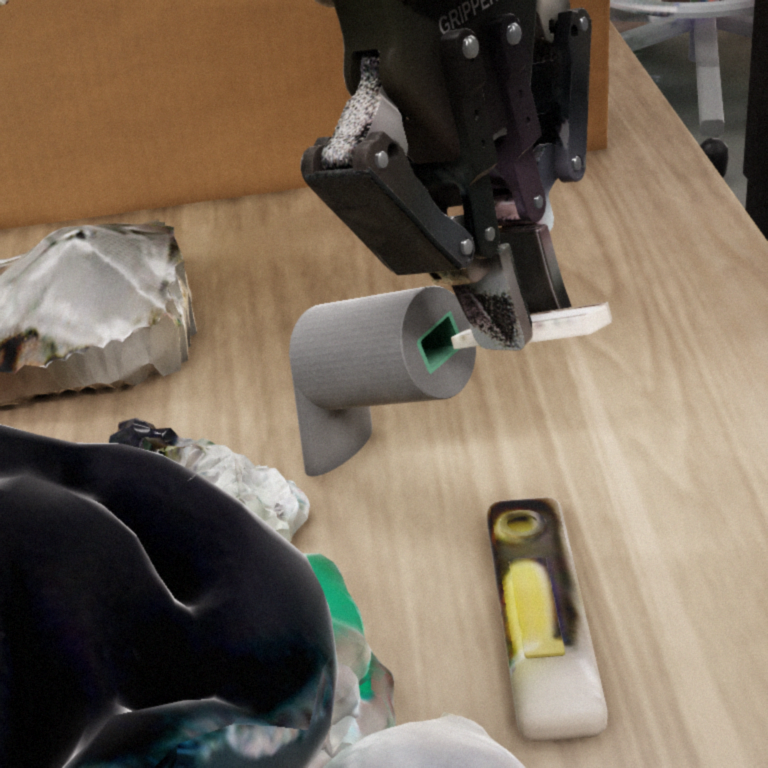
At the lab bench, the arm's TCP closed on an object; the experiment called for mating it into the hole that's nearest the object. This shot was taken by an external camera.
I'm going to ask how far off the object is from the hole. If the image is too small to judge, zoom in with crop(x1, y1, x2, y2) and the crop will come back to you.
crop(380, 250, 570, 440)
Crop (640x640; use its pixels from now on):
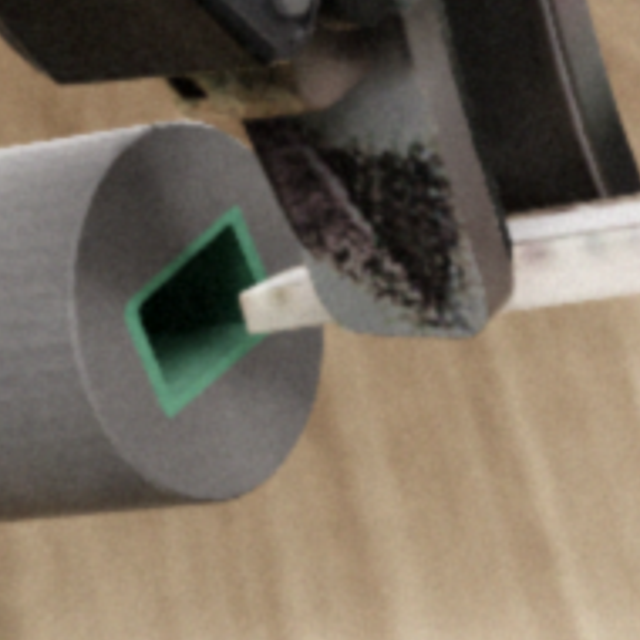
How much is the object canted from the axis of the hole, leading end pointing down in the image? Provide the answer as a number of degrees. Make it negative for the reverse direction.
1
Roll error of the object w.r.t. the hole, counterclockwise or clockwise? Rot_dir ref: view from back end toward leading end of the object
Clockwise
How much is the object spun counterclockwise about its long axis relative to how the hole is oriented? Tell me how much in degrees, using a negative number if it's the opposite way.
-11
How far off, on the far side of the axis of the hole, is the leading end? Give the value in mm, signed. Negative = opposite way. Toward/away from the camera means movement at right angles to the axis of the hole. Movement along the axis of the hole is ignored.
2.9
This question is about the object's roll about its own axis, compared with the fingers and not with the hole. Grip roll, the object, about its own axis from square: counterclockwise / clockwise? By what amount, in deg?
13° clockwise
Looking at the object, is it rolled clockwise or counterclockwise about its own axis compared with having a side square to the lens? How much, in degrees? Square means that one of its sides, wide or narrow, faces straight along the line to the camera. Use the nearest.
11° counterclockwise
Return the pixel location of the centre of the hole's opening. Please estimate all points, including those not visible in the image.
[202, 311]
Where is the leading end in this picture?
[274, 299]
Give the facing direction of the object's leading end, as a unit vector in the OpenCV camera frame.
[-0.73, 0.09, 0.68]
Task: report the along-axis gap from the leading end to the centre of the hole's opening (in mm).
7.5
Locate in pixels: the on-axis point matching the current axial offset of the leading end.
[256, 303]
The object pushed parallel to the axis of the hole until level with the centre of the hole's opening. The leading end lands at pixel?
[220, 306]
